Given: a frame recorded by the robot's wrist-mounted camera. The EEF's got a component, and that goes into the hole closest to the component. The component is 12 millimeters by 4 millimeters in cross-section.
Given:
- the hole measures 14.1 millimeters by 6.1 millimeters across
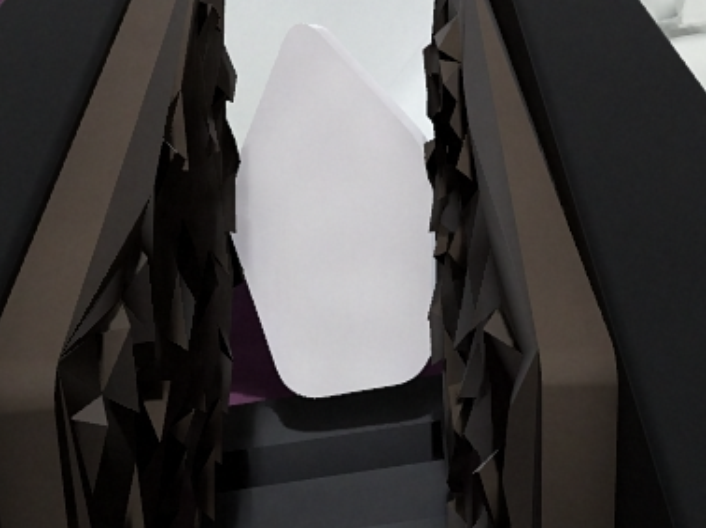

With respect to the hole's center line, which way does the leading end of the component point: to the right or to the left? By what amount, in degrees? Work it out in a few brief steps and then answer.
Leading end at (362, 385)
20 mm back along its center line: (315, 45)
If it were straight, that would be at (307, 47)
The difference has a component of 8.5 px to the right
At about 17.41 px/mm, that's 8.5 / 17.41 = 0.5 mm
Its rear end leans asin(0.5 / 20) = 1° that way, so its leading end points to the left
=> 1° left
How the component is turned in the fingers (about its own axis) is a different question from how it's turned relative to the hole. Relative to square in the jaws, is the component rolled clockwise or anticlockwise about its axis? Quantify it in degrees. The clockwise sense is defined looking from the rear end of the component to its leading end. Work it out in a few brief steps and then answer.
Across its leading end, its midline runs from (290, 393) to (435, 377)
Square in the fingers, that would run from (289, 395) to (436, 375)
So it's rolled about 10° clockwise
=> 10° clockwise
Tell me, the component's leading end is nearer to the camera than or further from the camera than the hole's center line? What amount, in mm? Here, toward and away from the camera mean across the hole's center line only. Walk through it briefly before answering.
Leading end at (362, 385), hole at (317, 457)
Gap along the axis ≈ 2.5 mm
Pushed straight in, it lands at (369, 426)
Its miss has a component of 21.6 px further from the camera
Scale that way ≈ 6.14 px/mm
Offset = 21.6 / 6.14 = 3.5 mm
=> 3.5 mm further
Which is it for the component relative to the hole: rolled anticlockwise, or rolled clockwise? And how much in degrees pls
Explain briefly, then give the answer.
Across its leading end, its midline runs from (290, 393) to (435, 377)
Matched to the hole, that would run from (289, 395) to (436, 375)
So it's rolled about 8° clockwise
=> 8° clockwise
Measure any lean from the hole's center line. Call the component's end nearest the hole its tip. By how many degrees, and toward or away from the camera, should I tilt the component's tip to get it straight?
7 degrees, away from the camera.
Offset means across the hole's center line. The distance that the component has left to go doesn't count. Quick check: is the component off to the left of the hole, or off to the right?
It's off to the right.
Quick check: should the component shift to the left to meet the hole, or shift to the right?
It should shift to the left.
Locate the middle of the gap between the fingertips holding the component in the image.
(330, 103)
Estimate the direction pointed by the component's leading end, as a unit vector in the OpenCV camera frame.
[0.14, 0.99, 0.00]
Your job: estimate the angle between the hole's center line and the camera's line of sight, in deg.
70
